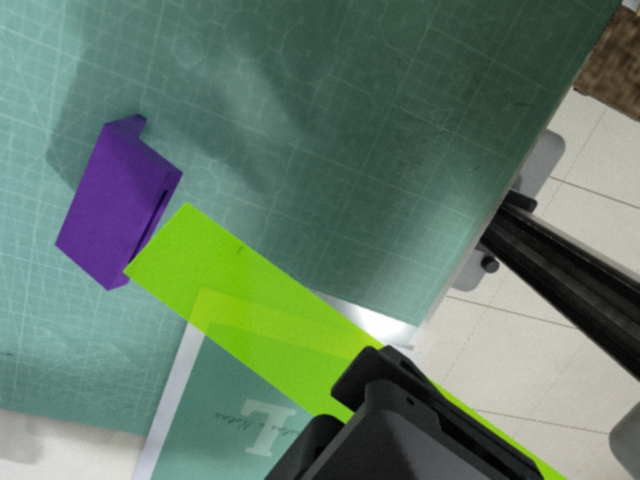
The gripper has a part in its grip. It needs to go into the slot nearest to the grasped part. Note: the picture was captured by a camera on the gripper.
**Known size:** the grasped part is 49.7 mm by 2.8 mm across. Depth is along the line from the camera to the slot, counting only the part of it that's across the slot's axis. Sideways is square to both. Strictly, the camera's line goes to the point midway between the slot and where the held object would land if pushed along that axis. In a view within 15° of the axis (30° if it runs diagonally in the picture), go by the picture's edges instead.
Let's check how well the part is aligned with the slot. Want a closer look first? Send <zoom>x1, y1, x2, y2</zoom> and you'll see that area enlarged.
<zoom>60, 150, 350, 440</zoom>
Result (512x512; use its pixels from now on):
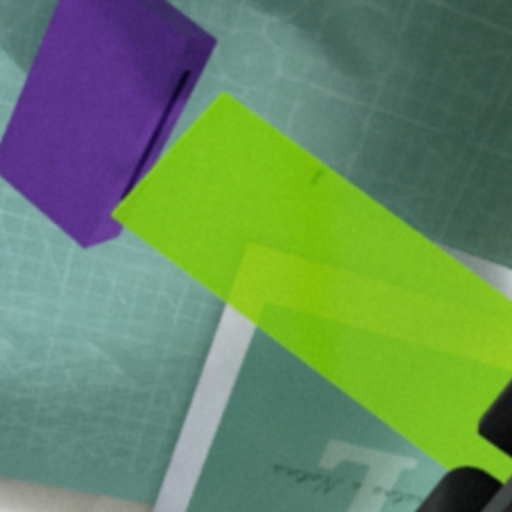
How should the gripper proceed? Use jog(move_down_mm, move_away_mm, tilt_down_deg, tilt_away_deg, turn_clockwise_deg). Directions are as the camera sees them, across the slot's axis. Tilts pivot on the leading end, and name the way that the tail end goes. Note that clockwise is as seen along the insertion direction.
jog(-0.3, -0.1, 3, -4, -34)
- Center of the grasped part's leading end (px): (169, 151)
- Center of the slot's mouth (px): (154, 137)
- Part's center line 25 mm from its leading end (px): (233, 198)
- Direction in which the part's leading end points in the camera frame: [-0.81, -0.58, 0.06]
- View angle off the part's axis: 67 degrees
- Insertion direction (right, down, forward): [-0.79, -0.60, 0.14]
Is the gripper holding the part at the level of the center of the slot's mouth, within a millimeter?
No
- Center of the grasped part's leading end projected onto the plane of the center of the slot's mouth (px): (153, 138)
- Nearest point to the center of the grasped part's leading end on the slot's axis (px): (170, 150)
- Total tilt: 5 degrees
